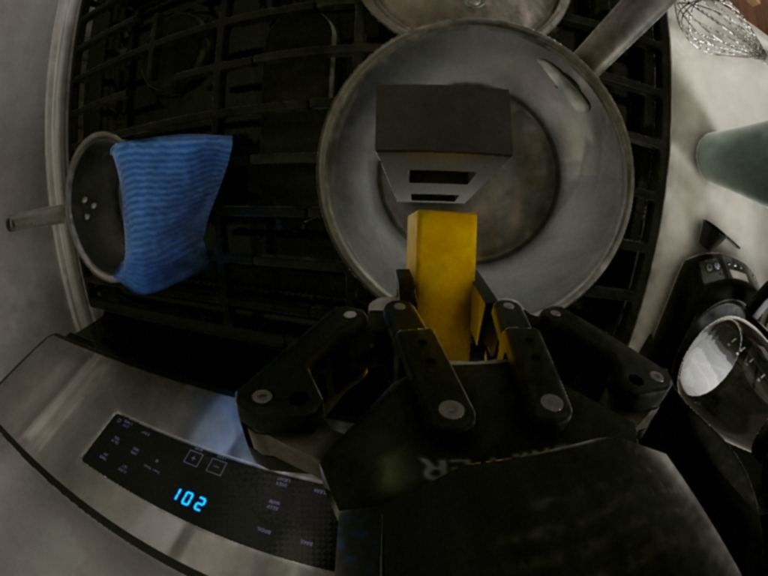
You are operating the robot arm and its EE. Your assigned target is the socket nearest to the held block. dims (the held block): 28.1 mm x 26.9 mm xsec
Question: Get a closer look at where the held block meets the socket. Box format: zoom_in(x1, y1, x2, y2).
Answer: zoom_in(300, 60, 570, 330)
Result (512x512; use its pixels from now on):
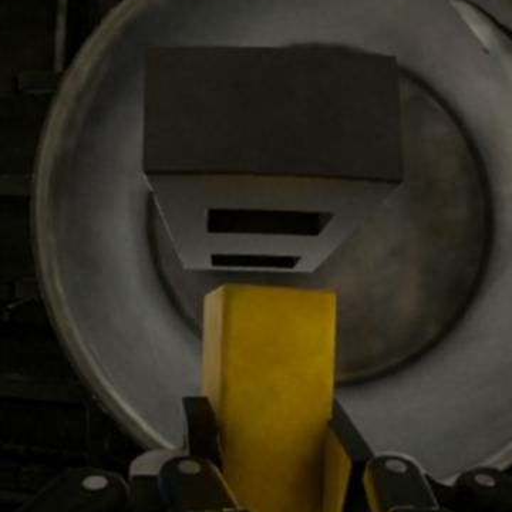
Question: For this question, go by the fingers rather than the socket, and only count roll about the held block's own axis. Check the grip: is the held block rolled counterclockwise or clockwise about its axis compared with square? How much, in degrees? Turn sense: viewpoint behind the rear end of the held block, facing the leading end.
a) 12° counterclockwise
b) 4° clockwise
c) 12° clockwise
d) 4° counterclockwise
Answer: b
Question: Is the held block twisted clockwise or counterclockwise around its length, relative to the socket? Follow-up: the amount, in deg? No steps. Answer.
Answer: 11° clockwise
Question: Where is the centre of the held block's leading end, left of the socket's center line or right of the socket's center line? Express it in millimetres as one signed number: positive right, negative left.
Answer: 0.2
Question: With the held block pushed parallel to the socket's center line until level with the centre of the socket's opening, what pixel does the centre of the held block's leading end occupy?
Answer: (267, 217)
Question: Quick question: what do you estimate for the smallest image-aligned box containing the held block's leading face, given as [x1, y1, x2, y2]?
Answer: [203, 282, 337, 300]
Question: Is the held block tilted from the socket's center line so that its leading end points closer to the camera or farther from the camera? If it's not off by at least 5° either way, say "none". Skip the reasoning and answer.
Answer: none
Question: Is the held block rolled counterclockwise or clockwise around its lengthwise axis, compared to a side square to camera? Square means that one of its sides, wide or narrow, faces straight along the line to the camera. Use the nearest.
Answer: Clockwise
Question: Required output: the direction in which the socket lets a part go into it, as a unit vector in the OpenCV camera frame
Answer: [0.02, -0.99, -0.11]
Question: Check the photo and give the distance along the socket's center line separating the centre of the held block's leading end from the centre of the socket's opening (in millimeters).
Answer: 19.8
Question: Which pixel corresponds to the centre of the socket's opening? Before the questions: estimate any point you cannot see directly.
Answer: (266, 223)
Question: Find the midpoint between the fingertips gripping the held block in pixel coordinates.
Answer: (256, 431)
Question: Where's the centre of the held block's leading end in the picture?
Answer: (266, 292)
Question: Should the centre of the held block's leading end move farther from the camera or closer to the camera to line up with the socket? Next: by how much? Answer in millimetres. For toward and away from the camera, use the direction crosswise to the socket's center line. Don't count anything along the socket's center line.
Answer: 7.6 mm farther
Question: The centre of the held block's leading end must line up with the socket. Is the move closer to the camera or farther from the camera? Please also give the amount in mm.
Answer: 7.6 mm farther
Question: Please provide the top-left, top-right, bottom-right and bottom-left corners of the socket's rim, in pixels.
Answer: (204, 208), (335, 212), (318, 236), (207, 232)
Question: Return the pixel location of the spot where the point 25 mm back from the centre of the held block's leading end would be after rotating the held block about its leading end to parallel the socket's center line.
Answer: (264, 390)
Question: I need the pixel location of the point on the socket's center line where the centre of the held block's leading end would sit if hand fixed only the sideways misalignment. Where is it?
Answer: (265, 295)
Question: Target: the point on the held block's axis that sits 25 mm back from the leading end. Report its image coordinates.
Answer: (263, 390)
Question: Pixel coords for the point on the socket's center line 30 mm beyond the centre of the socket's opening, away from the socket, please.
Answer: (265, 333)
